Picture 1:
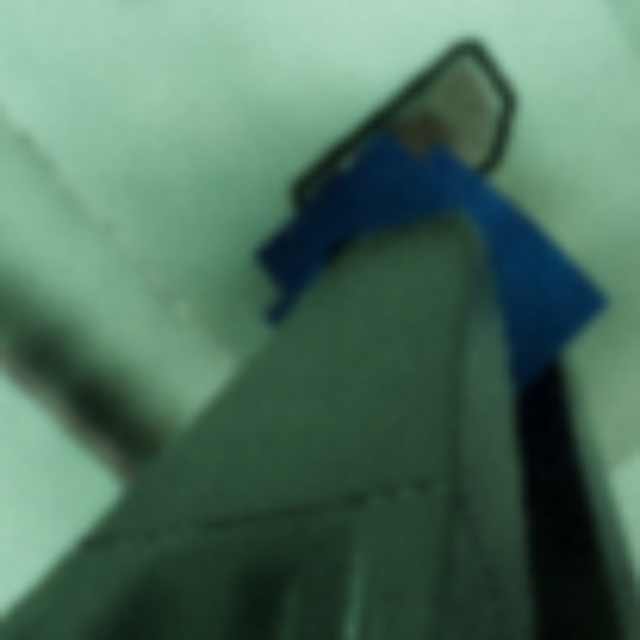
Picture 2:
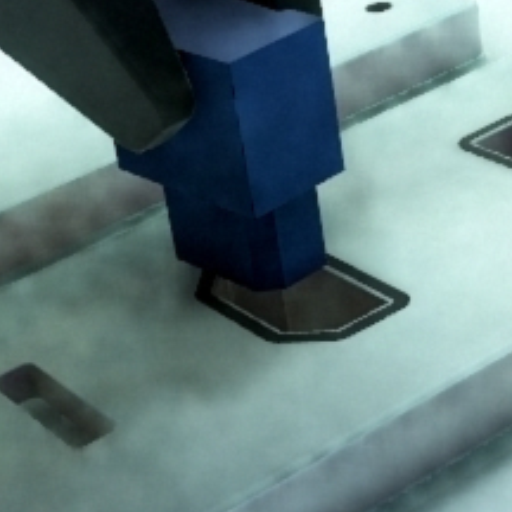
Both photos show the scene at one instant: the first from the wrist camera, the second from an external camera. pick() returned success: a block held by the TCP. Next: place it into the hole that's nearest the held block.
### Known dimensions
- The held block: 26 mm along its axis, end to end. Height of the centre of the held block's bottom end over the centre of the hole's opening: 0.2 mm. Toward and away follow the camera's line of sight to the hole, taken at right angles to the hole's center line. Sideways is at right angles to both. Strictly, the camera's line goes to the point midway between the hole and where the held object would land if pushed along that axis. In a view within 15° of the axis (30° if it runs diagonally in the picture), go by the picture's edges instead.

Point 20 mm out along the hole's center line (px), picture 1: [527, 257]

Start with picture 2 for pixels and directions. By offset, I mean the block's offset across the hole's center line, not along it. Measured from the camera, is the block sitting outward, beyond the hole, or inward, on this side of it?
Outward

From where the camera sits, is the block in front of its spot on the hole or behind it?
behind
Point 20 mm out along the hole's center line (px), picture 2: [259, 106]
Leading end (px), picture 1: [342, 216]
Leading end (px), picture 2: [244, 258]
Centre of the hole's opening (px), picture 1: [415, 160]
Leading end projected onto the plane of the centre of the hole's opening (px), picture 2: [244, 260]
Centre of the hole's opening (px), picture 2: [289, 290]
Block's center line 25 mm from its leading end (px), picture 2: [205, 32]
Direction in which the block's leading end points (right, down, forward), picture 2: [0.15, 0.88, 0.45]
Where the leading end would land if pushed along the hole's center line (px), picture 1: [341, 215]

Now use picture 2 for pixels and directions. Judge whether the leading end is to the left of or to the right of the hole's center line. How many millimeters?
Left, 3.9 mm

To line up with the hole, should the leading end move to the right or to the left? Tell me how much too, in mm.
Right, 3.9 mm

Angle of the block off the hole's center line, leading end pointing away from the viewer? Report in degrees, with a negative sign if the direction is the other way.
-0.5

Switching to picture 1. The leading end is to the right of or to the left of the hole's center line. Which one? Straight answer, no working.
Left
